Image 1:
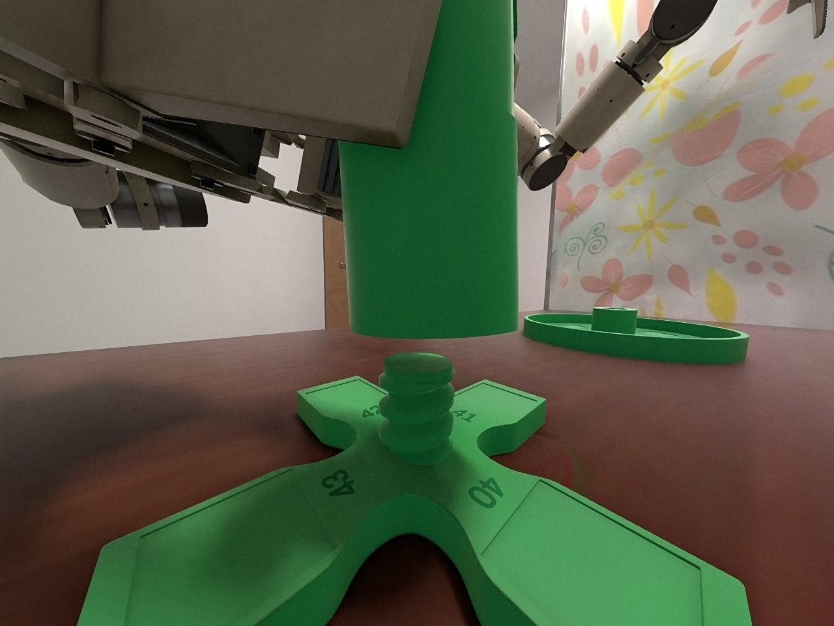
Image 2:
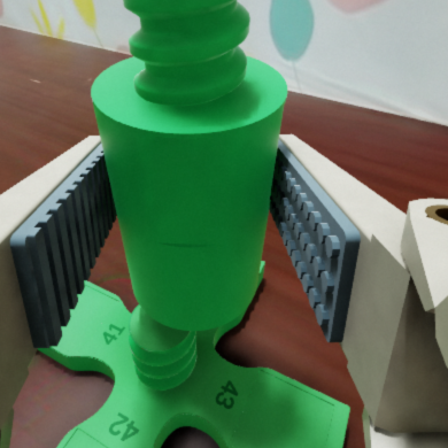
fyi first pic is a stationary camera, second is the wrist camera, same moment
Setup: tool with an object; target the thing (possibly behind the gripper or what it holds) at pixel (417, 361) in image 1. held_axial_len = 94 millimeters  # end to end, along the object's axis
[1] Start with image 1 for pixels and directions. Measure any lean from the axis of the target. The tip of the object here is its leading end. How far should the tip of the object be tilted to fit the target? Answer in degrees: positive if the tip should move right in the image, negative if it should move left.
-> -3°
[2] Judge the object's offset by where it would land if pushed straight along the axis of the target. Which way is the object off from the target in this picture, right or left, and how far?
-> Right, 5.1 mm
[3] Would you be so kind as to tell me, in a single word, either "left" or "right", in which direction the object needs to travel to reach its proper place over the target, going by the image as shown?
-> left
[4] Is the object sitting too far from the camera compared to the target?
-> No
